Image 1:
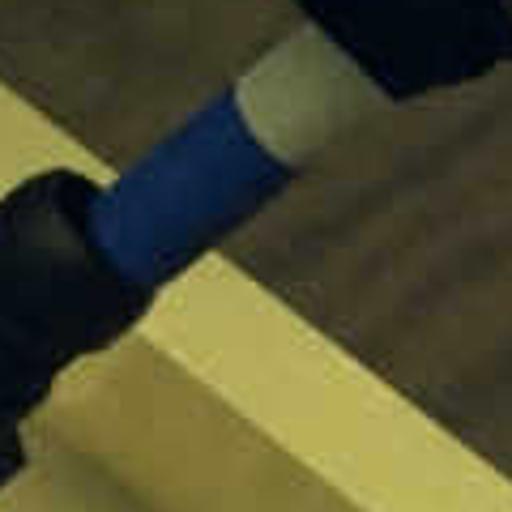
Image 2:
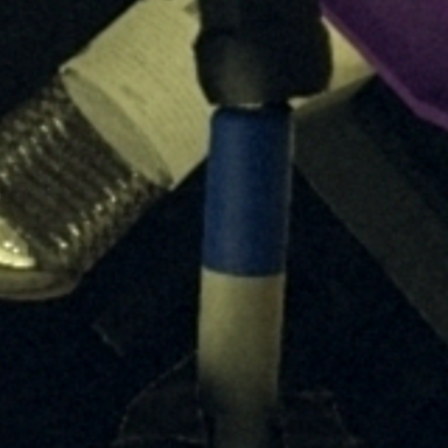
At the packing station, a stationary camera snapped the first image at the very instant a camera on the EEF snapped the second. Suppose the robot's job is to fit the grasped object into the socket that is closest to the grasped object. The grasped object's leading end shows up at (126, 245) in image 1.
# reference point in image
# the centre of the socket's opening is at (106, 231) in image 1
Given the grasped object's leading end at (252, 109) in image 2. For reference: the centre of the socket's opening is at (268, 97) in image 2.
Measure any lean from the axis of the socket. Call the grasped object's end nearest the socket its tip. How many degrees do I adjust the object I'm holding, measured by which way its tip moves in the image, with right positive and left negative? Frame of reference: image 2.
-10°
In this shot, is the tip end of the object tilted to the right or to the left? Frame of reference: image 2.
It's tilted to the right.
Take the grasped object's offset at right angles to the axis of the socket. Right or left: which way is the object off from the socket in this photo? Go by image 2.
It's off to the left.
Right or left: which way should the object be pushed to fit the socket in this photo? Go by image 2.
It should be pushed to the right.
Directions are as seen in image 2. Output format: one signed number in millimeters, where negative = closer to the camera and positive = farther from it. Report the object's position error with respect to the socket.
1.7
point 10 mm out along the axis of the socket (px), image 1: (200, 151)
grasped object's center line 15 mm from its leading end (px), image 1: (260, 136)
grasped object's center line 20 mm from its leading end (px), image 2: (242, 294)
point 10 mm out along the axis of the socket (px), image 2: (280, 192)
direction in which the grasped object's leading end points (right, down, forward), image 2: [0.04, -0.95, -0.32]
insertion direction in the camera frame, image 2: [-0.13, -0.94, -0.30]
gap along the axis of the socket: 1.1 mm
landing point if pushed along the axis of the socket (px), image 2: (251, 98)
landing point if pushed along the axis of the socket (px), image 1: (115, 254)
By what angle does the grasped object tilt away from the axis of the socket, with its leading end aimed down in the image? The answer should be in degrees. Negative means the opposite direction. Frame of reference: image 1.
-1
